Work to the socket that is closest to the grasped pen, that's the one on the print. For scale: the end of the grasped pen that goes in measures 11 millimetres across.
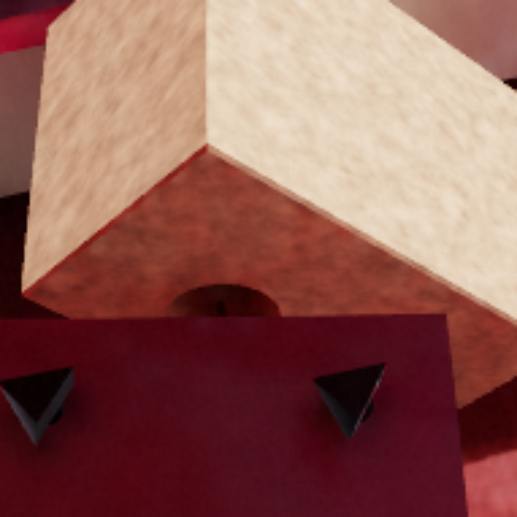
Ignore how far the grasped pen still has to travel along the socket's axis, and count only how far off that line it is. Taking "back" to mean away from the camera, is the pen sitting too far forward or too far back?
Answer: too far forward
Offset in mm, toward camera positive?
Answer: 6.0 mm
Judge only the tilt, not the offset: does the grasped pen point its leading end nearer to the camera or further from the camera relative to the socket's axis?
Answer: nearer
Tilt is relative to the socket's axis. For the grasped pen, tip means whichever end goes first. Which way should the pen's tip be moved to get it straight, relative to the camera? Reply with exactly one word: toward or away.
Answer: away
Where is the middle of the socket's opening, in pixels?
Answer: (222, 319)
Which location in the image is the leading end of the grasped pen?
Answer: (221, 299)
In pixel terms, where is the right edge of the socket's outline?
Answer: (281, 318)
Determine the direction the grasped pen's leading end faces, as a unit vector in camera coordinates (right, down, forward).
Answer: [-0.04, -0.88, 0.47]
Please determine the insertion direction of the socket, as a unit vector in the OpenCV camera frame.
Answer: [-0.06, -0.76, 0.65]
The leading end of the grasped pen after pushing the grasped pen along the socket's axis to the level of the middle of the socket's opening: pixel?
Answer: (220, 291)
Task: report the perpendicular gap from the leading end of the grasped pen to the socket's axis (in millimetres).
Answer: 6.0
